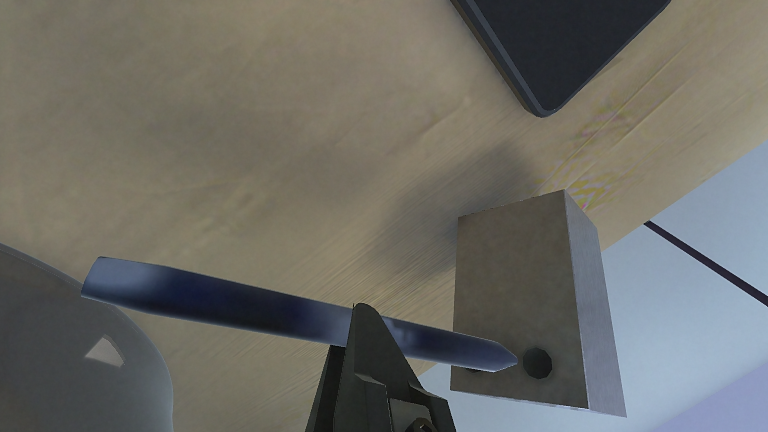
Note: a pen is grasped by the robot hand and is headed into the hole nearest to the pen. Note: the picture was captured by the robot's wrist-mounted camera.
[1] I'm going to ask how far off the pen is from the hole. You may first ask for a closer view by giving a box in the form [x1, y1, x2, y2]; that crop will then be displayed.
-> [440, 282, 590, 432]
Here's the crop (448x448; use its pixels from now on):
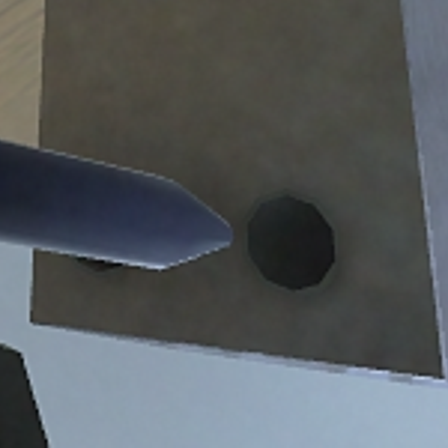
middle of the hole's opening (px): (289, 242)
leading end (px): (222, 234)
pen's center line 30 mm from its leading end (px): (58, 201)
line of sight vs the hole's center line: 23.3 deg
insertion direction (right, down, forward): [0.69, 0.41, 0.59]
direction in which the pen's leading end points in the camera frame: [0.83, 0.32, 0.45]
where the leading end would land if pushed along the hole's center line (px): (277, 252)
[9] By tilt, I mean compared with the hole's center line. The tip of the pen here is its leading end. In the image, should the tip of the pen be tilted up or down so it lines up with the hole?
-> down
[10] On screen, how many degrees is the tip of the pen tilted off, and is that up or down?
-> 4.8°, up
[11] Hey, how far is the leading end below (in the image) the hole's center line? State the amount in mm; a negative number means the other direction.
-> 1.9
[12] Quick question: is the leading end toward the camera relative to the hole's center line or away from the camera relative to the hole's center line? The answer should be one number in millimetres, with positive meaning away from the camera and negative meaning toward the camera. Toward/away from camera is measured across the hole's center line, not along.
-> 1.4
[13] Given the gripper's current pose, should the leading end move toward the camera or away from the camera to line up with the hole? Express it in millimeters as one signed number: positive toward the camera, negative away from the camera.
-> 1.4
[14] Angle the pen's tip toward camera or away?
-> away
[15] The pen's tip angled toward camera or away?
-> toward
